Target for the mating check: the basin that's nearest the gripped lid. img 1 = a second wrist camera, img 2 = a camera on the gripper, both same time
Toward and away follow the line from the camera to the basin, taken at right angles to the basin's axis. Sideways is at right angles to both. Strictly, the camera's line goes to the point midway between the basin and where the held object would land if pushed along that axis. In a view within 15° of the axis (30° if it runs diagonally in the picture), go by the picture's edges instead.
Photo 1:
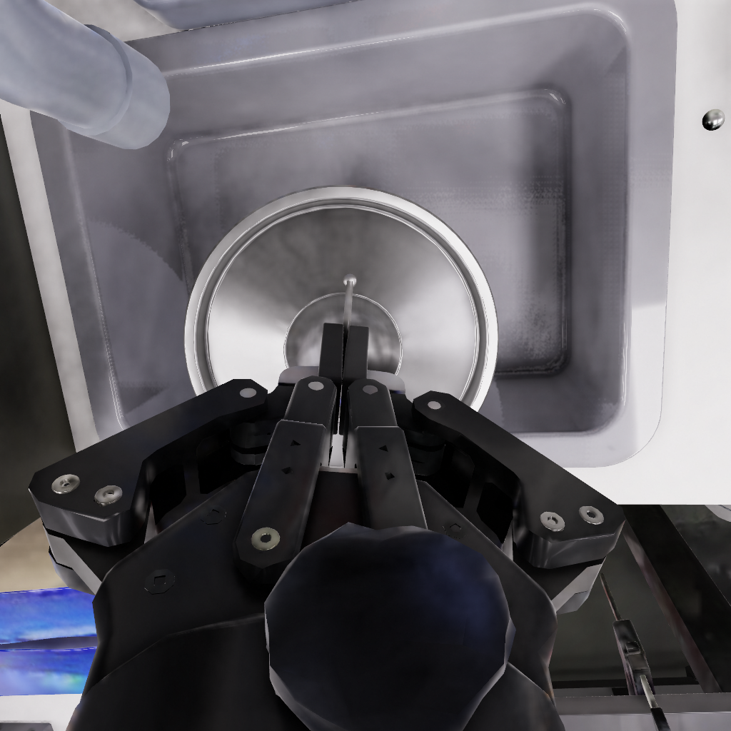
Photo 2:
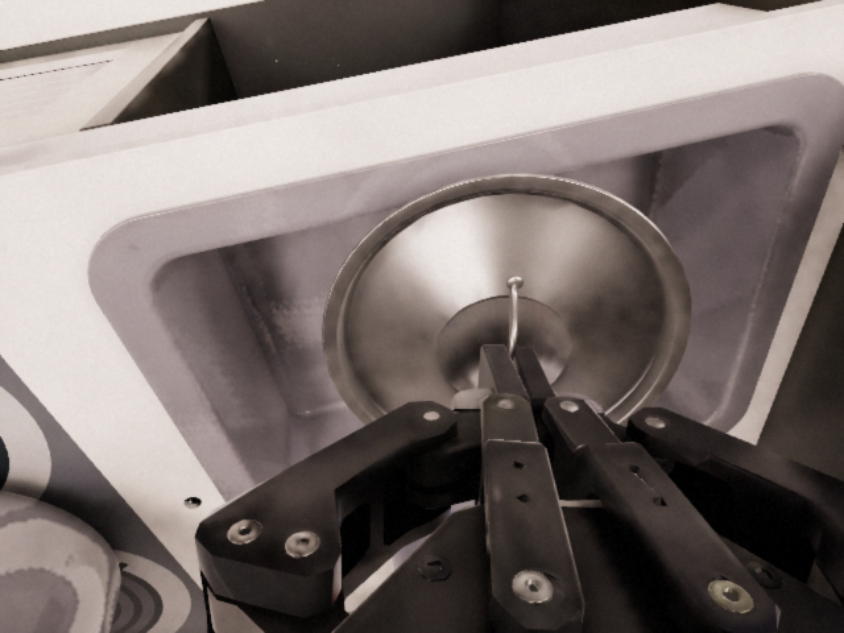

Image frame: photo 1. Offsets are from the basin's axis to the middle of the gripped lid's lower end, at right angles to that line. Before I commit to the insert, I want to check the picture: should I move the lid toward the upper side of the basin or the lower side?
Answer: Move it toward the upper side in the picture.
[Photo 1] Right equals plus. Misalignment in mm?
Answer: 7 mm
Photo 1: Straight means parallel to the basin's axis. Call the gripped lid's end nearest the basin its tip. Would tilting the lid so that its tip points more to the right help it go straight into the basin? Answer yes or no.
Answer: yes
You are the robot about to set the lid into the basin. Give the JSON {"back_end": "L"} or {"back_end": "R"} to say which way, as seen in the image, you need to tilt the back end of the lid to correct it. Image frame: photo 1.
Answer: {"back_end": "L"}
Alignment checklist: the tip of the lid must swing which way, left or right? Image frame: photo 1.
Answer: right
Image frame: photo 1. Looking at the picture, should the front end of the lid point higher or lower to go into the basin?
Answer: lower
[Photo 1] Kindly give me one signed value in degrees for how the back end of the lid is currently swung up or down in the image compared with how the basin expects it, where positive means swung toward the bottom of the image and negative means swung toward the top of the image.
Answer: +3°
